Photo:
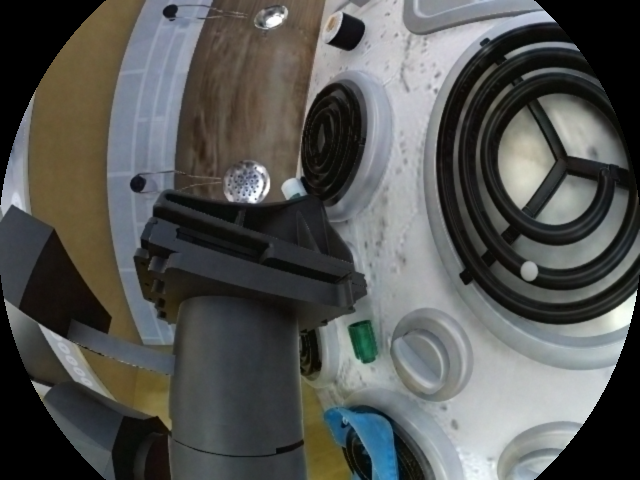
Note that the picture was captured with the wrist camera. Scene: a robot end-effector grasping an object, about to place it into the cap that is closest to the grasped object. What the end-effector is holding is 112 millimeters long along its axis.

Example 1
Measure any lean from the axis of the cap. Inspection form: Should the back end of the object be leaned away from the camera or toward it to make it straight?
The back end should be leaned 8° toward the camera.
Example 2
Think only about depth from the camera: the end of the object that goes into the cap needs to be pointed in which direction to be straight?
Away from the camera
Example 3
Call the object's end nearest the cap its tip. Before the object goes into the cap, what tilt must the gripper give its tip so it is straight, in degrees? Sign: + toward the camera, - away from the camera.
-8°
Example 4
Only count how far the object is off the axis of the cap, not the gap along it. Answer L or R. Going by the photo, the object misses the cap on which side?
L
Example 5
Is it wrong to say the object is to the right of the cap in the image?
Yes
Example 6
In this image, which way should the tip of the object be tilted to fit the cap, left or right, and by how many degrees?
Left, 12 degrees
